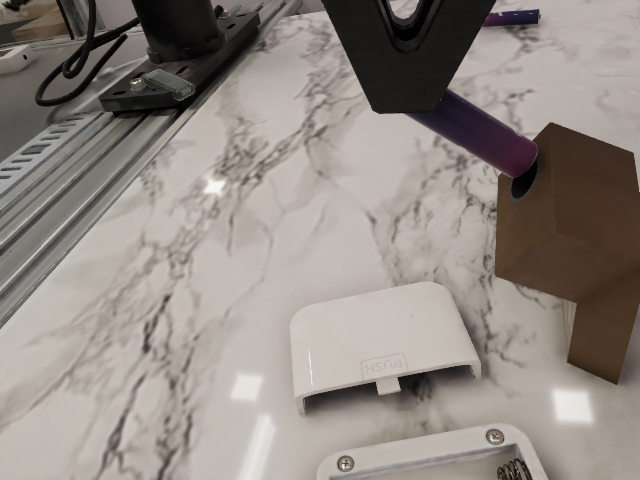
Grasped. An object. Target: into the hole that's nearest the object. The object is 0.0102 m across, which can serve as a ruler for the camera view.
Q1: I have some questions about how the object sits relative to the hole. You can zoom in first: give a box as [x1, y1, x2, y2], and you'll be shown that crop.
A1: [420, 60, 620, 260]
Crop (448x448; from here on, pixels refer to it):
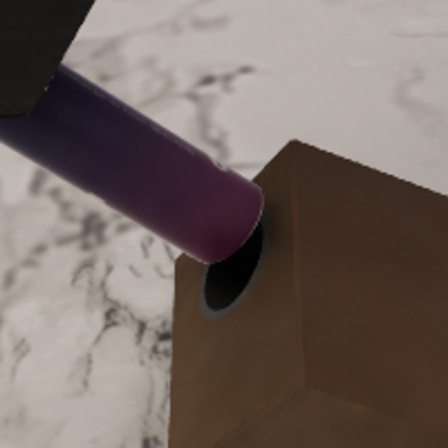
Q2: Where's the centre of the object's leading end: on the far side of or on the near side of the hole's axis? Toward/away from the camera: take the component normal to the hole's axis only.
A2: near side
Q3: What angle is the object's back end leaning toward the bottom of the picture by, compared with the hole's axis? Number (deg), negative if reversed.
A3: -10
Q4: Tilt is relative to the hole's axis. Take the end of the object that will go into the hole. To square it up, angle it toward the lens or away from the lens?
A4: Toward the lens
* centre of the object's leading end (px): (232,226)
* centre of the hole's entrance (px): (232,263)
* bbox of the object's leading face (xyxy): [199, 186, 268, 267]
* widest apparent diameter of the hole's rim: 103 px
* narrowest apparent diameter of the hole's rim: 43 px
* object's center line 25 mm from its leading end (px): (55,118)
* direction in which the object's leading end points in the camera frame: [0.87, 0.43, 0.25]
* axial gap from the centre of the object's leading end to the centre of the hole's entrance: 3 mm
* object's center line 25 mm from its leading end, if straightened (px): (30,153)
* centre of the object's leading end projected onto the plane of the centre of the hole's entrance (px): (258,235)
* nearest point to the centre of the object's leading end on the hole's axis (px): (208,254)
